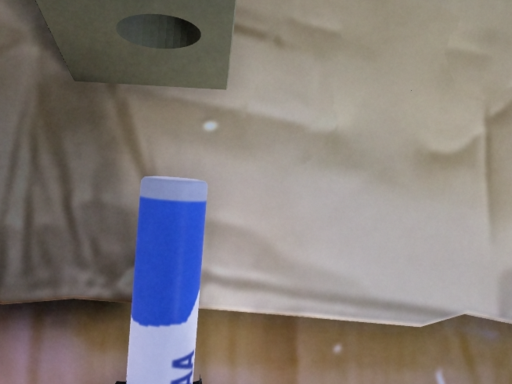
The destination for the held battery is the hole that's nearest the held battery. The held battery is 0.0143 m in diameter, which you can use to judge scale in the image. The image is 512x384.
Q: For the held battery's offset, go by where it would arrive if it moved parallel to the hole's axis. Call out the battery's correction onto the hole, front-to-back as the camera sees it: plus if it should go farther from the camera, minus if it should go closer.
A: -10 mm

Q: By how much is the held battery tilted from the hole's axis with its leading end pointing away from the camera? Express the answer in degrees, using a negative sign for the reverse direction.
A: -15

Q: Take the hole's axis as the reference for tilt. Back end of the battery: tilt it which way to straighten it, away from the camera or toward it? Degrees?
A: Toward the camera, 15°

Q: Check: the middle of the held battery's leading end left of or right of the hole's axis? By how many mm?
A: right, 6 mm
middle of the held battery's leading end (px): (174, 178)
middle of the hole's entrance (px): (158, 32)
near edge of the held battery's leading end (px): (175, 179)
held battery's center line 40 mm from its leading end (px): (161, 362)
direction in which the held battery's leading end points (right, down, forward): [0.08, -1.00, -0.03]
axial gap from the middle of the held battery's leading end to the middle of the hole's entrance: 29 mm
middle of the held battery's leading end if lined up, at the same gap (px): (148, 165)
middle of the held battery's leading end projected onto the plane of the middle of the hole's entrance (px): (183, 53)
